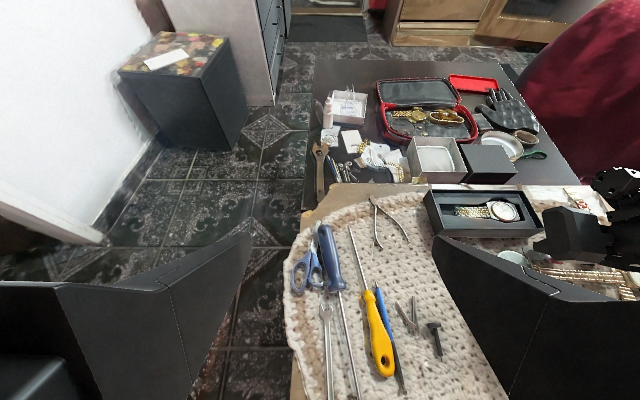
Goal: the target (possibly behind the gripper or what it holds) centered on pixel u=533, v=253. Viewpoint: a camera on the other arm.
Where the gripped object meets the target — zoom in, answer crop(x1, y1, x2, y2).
crop(480, 200, 580, 300)
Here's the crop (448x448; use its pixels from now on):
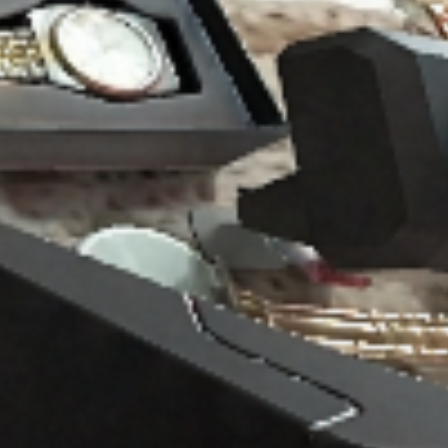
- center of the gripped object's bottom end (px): (296,238)
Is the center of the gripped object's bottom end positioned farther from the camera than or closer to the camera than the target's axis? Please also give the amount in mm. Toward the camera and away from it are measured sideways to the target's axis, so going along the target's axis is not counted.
4 mm farther
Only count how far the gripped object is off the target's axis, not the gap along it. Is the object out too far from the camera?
Yes
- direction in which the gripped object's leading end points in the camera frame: [-0.22, 0.73, 0.65]
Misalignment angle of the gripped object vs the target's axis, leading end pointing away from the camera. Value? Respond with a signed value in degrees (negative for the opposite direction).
-19
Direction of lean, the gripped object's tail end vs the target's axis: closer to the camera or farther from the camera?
farther
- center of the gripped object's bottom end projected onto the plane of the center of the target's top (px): (262,251)
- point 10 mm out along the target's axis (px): (261,229)
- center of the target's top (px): (238,237)
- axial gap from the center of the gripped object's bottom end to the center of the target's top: 15 mm
